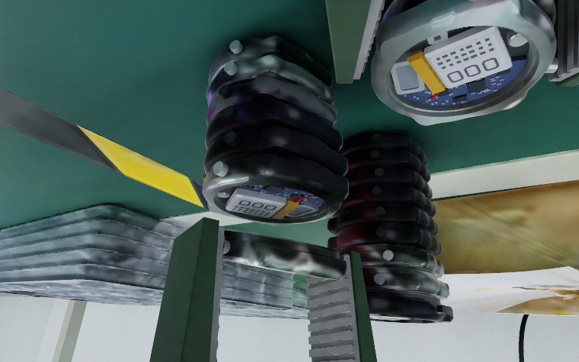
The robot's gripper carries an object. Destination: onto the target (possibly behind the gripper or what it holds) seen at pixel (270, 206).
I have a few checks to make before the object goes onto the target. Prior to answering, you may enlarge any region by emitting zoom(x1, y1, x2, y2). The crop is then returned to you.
zoom(180, 112, 430, 362)
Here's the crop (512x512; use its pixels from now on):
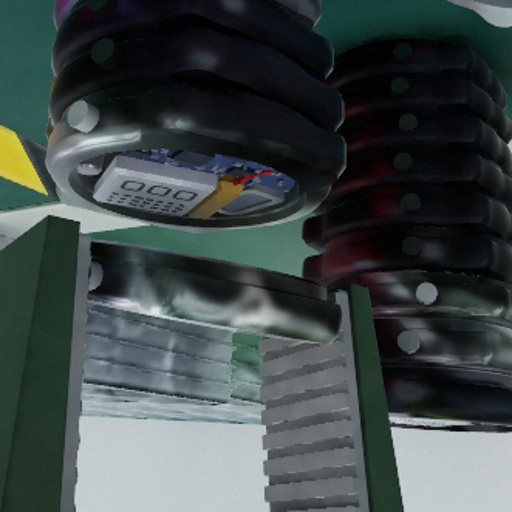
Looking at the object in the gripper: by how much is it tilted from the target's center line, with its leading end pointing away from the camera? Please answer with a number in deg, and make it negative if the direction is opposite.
-10.7
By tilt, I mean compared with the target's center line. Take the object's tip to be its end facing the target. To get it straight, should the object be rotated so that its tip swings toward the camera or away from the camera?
Away from the camera
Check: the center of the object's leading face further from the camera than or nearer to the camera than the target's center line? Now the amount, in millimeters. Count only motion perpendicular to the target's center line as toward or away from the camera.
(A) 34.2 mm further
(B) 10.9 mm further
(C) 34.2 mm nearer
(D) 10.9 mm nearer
B
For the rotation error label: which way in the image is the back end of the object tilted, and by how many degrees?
Left, 5.6°
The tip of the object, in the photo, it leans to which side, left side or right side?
right
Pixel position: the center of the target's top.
x=185, y=194
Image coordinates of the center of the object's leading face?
x=201, y=262
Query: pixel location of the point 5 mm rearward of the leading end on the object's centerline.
x=195, y=292
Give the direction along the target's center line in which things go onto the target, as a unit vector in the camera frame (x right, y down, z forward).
[0.07, -0.92, 0.38]
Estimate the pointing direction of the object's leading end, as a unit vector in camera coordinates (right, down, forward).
[0.18, -0.96, 0.20]
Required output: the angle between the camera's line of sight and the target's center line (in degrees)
71.8
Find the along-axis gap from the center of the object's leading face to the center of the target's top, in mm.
8.2
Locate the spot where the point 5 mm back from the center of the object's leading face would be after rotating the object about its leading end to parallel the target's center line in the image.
x=198, y=291
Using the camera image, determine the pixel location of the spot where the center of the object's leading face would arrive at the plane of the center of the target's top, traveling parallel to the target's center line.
x=205, y=215
